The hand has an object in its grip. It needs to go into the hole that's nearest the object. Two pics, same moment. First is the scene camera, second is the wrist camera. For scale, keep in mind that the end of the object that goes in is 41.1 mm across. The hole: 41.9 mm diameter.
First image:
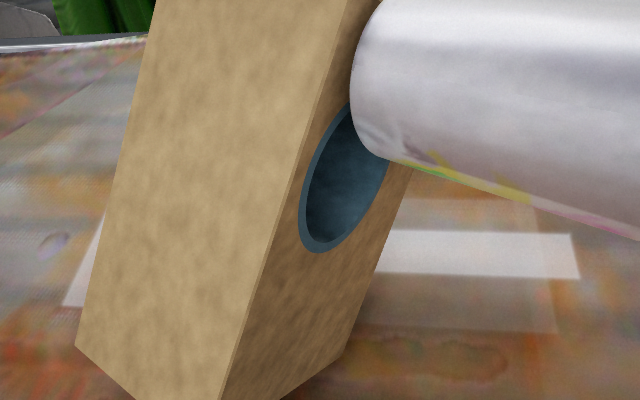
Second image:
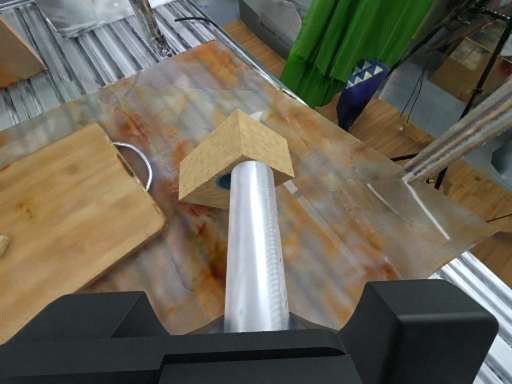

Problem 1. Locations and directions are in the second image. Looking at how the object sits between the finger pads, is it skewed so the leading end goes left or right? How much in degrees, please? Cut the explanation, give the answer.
0°

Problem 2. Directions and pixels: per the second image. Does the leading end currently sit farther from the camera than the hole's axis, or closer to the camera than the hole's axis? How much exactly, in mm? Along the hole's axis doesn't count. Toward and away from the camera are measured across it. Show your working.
The second image: leading end at (252, 174), hole at (237, 181)
The first image: leading end at (402, 75), hole at (352, 172)
Let g be the gap along the axis, d the offset away from the second image's camera, and s the offset to the right in the second image
s ≈ 15.7 mm
In the second image it looks -5.4 mm out along the axis: 0.89 g + 0.46 d - 0.02 s = -5.4
In the first image it looks -26.5 mm across the axis (down is positive): 0.57 d - 0.82 s = -26.5
Solving: g = 6.6 mm, d = -23.9 mm
So: 23.9 mm closer

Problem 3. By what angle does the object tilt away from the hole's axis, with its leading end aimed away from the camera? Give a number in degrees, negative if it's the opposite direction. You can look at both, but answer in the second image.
12

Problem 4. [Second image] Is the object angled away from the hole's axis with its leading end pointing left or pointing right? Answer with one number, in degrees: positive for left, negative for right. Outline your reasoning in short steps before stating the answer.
Leading end at (252, 174)
50 mm back along its center line: (253, 219)
If it were straight, that would be at (258, 224)
The difference has a component of 4.7 px left
At about 1.15 px/mm, that's 4.7 / 1.15 = 4.1 mm
Its back end leans asin(4.1 / 50) = 5° that way, so its leading end points right
So: -5

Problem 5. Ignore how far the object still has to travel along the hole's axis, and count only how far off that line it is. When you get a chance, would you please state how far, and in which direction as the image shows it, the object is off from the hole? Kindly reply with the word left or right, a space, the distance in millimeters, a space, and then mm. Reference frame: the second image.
right 15.7 mm
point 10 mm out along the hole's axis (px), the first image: (384, 186)
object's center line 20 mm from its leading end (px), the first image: (478, 89)
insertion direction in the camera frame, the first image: [-0.81, -0.39, 0.44]
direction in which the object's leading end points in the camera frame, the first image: [-0.72, -0.31, 0.63]
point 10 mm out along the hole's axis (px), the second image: (238, 189)
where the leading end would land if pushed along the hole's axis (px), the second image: (251, 169)
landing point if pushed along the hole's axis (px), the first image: (379, 67)

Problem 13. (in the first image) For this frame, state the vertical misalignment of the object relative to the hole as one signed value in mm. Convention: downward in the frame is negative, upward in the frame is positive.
+27.6 mm

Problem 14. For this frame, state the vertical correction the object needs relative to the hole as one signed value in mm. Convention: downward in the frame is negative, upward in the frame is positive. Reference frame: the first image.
-27.6 mm

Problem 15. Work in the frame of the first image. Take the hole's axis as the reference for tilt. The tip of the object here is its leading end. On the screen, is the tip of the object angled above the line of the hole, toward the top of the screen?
No

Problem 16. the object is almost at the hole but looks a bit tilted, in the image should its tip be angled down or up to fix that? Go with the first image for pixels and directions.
its tip should be angled up.
